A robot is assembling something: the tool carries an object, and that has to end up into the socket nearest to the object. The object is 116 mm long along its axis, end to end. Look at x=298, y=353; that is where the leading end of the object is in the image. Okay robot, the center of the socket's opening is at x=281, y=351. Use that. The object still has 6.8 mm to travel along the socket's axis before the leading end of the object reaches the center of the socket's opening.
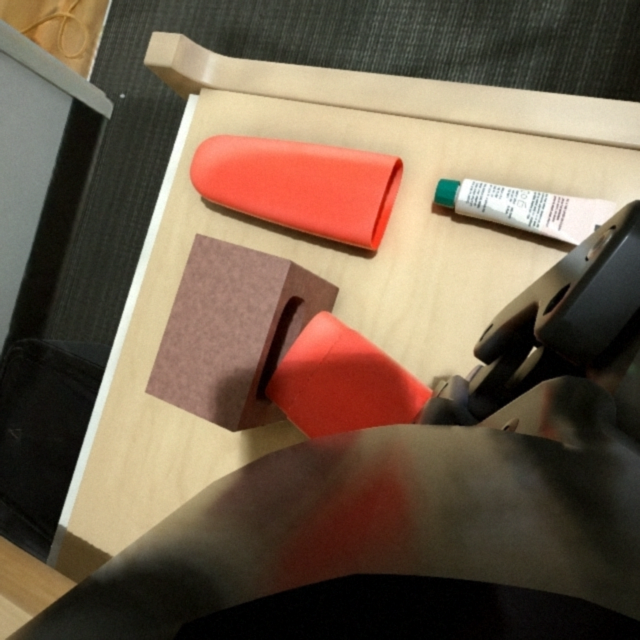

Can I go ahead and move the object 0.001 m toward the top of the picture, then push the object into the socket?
Not yet. That move goes the wrong way. Tilt the object's rear end 19 degrees toward the top of the picture and 3 degrees further from the camera, pivoting on its leading end. Move the object 0.001 m toward the bottom of the picture. Then push it straight in.
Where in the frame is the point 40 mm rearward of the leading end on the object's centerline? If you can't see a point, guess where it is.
x=376, y=419
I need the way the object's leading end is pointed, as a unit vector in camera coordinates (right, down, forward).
[-0.72, -0.56, 0.41]
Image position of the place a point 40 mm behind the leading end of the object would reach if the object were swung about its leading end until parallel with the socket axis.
x=394, y=388
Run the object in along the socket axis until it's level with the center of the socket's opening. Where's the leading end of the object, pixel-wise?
x=283, y=348
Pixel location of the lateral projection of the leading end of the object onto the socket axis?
x=296, y=357
